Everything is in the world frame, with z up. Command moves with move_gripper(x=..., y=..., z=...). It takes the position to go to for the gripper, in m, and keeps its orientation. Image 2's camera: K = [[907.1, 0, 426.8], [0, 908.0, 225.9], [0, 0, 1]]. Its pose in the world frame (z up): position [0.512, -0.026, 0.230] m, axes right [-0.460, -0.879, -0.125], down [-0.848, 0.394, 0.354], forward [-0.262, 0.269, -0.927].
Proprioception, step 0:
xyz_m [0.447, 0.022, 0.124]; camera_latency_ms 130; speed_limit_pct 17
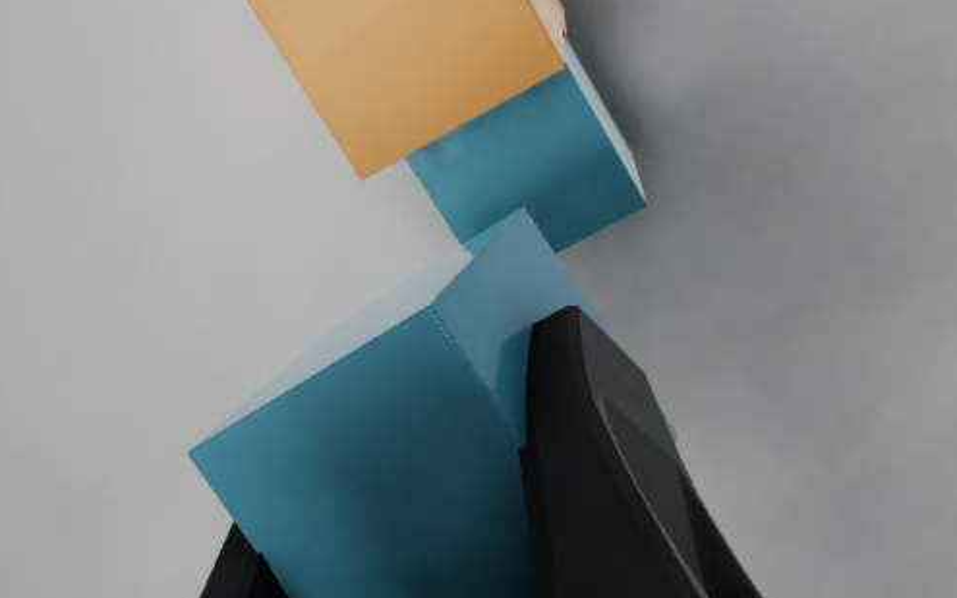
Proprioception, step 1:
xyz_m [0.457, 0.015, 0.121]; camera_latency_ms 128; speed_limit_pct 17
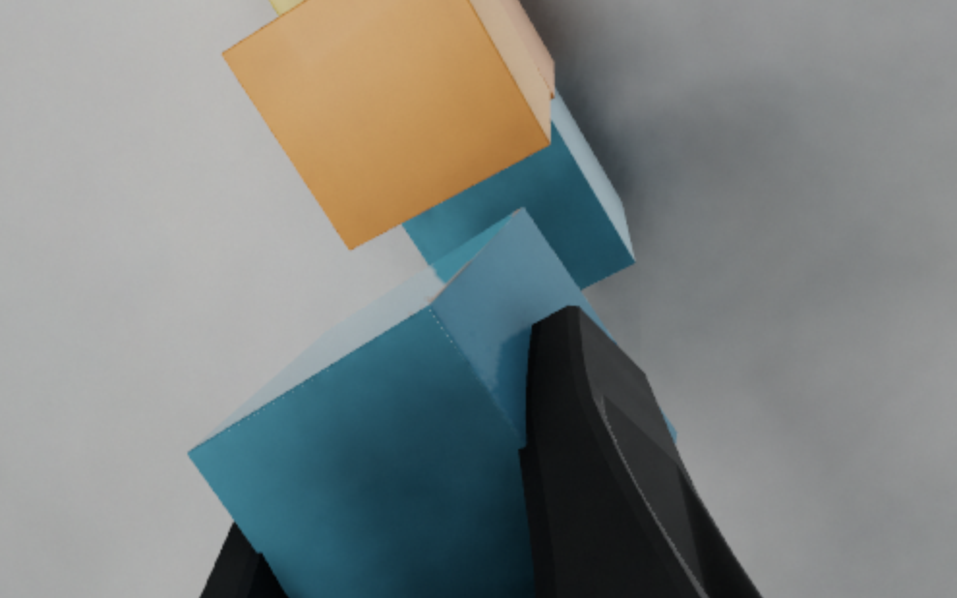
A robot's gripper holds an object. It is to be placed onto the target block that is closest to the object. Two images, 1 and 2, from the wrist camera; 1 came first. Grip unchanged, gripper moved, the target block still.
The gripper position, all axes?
[0.457, 0.015, 0.121]

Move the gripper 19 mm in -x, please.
move_gripper(x=0.438, y=0.015, z=0.121)

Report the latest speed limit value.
17%

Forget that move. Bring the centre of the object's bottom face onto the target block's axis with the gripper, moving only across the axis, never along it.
move_gripper(x=0.457, y=0.015, z=0.121)

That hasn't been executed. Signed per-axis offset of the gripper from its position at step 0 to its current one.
[0.010, -0.007, -0.003]
